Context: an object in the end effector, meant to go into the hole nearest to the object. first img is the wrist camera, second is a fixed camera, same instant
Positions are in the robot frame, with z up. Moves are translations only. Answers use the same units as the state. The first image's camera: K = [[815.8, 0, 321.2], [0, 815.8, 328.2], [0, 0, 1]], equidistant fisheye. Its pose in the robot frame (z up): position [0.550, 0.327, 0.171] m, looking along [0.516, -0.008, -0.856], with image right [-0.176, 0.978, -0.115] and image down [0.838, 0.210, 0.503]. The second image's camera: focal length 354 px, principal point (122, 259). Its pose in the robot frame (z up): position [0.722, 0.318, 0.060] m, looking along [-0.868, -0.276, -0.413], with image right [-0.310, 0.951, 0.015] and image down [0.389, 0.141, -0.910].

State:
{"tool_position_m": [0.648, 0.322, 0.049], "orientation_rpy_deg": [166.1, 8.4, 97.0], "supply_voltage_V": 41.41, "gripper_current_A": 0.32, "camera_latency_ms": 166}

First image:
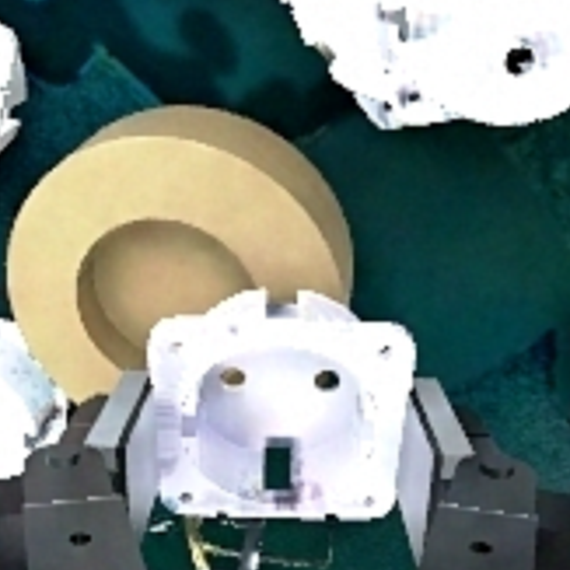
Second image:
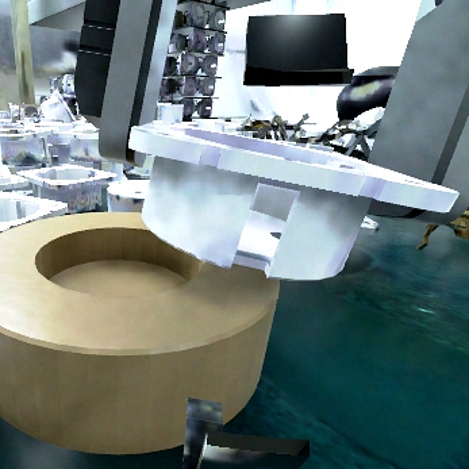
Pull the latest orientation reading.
[166.1, 8.4, 97.0]
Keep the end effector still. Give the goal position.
[0.648, 0.322, 0.049]
